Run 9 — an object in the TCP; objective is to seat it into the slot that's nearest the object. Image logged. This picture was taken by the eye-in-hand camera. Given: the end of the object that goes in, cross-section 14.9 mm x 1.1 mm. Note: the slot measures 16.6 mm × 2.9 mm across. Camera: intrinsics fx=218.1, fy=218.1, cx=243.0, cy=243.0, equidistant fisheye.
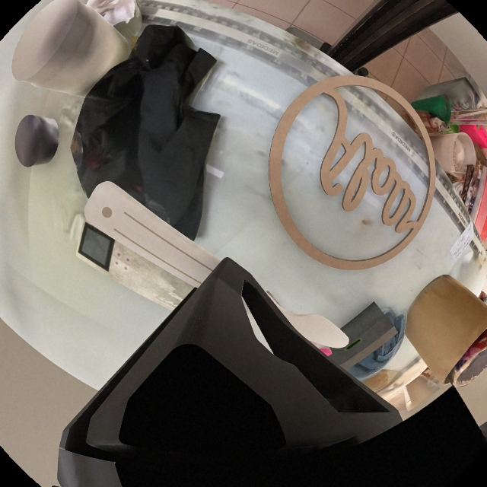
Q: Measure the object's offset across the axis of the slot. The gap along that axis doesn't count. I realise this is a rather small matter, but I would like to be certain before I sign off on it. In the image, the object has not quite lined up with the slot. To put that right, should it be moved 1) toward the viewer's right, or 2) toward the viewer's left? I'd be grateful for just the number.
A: 2

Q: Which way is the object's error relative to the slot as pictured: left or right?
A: Right

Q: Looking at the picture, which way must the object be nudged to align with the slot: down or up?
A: Up
